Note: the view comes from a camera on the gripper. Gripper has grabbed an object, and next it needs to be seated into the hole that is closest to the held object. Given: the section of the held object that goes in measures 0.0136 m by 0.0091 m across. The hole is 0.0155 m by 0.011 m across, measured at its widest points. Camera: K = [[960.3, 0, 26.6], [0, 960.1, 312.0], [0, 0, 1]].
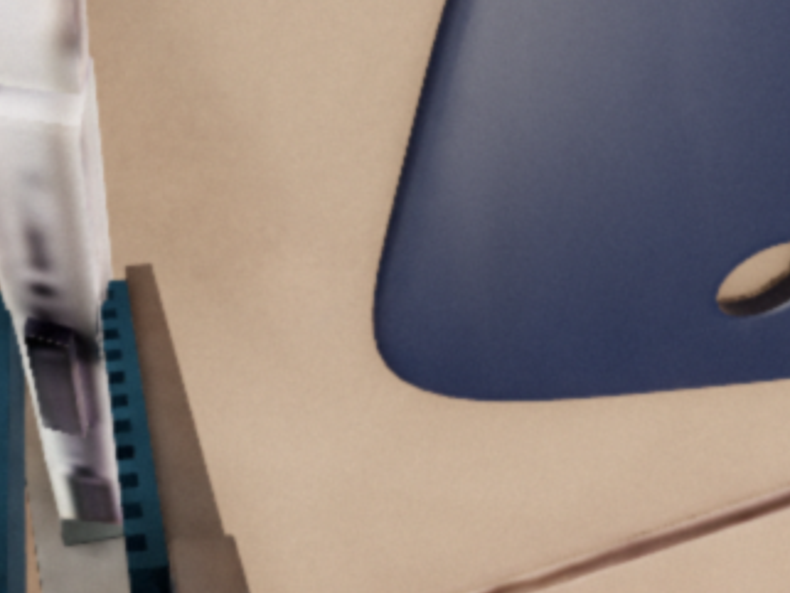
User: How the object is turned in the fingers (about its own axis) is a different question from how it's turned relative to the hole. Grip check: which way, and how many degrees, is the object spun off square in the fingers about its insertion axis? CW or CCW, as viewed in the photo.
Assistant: CW 13°

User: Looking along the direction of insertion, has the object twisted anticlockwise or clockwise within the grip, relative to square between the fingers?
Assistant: clockwise

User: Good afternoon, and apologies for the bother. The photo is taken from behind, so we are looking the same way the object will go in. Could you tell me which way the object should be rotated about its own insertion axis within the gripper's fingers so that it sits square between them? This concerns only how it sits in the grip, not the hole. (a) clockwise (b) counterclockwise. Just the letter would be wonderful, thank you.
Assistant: b

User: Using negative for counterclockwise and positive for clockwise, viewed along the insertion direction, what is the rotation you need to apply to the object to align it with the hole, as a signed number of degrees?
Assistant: -17°

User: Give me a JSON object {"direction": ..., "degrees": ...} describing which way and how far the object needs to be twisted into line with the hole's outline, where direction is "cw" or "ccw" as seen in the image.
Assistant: {"direction": "ccw", "degrees": 17}

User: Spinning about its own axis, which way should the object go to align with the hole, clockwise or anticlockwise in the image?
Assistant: It should go anticlockwise.
